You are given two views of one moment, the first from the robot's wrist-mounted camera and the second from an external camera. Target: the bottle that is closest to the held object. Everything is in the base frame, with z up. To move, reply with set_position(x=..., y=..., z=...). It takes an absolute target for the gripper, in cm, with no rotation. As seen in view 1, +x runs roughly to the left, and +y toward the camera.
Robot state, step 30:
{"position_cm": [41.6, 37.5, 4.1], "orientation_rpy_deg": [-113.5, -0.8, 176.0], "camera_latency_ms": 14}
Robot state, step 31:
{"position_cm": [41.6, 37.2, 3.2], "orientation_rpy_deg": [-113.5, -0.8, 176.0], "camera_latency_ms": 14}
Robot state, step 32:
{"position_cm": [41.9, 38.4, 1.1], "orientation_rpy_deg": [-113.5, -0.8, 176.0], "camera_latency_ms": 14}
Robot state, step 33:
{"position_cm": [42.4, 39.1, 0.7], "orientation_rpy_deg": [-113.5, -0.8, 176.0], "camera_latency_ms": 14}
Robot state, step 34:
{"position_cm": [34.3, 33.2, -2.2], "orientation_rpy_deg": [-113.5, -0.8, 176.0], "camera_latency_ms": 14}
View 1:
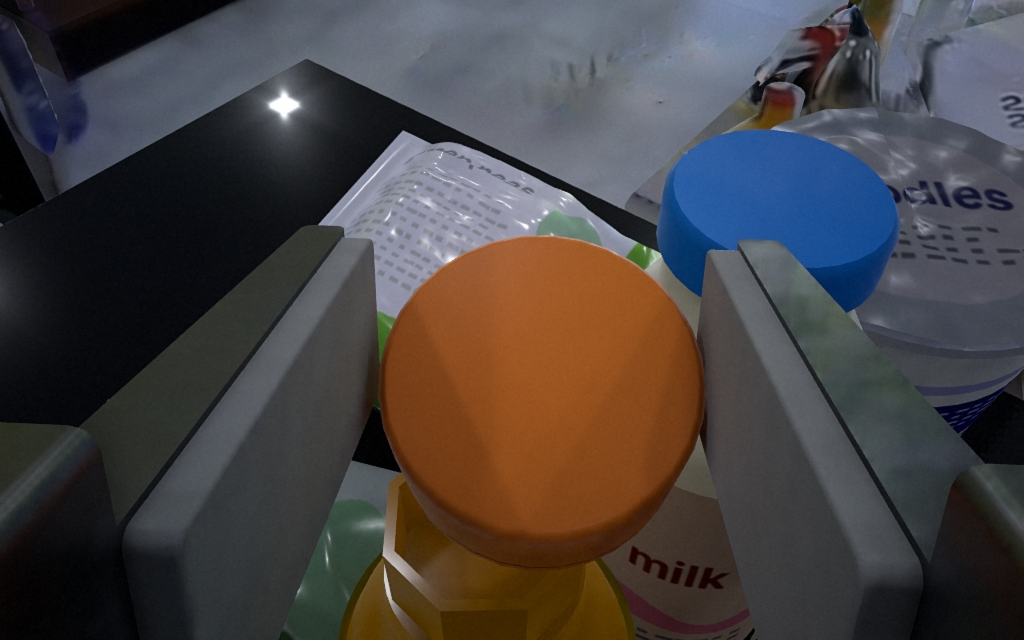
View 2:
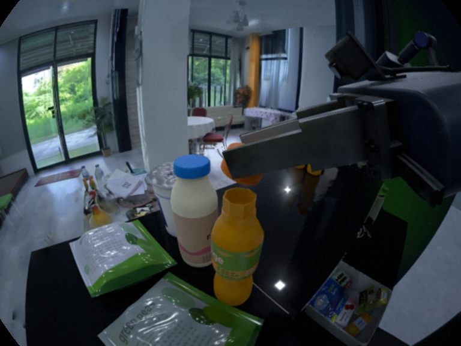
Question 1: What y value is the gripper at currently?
33.2 cm

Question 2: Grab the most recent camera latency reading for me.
14 ms

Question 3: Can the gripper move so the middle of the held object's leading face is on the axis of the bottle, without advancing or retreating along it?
set_position(x=35.0, y=33.4, z=-2.2)
